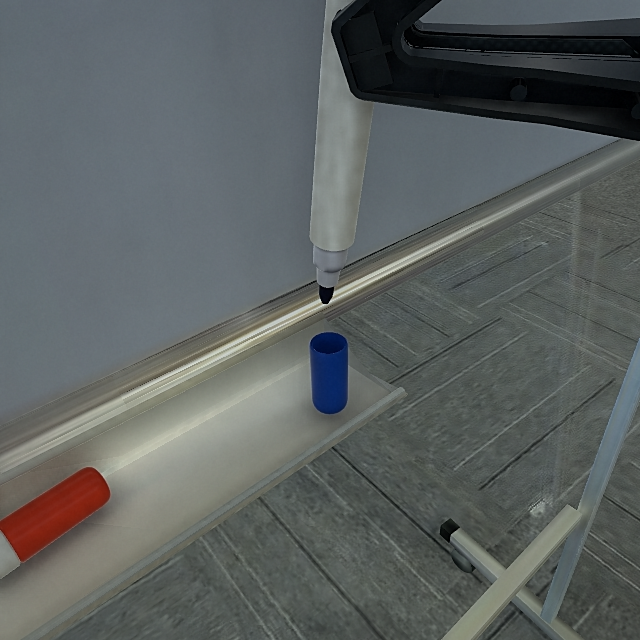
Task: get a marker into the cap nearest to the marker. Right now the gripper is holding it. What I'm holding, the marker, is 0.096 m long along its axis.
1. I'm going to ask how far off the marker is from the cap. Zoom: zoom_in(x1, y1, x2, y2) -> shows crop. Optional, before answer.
zoom_in(220, 210, 430, 420)
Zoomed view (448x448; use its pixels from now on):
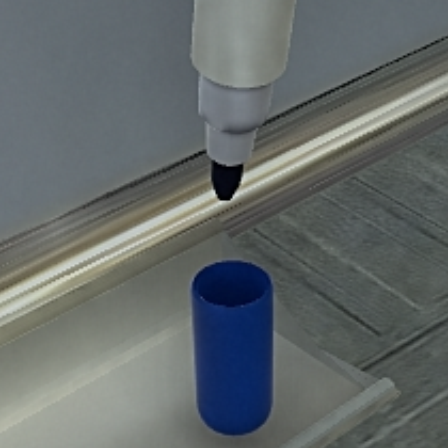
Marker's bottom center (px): [224, 199]
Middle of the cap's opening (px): [231, 283]
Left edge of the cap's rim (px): [196, 284]
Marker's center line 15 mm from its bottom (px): [234, 99]
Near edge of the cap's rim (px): [231, 305]
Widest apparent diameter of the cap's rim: 70 px
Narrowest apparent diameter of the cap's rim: 42 px
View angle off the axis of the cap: 52°
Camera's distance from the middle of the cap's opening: 15.5 cm
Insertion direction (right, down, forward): [0.01, 0.82, 0.58]
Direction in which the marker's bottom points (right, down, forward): [-0.08, 0.75, 0.66]
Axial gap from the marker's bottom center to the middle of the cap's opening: 12 mm
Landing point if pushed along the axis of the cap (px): [224, 275]
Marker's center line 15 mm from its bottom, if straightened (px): [223, 91]
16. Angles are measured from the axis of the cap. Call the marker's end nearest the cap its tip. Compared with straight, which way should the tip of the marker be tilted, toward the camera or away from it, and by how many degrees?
Toward the camera, 6°
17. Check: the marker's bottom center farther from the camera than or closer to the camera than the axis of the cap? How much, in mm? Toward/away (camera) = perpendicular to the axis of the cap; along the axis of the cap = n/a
2 mm farther
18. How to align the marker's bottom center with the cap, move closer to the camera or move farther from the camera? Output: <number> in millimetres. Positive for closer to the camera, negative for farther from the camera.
+2
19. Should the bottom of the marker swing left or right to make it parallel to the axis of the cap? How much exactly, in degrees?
5° right
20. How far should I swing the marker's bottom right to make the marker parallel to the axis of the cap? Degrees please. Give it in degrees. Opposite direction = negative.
+5
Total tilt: 8°
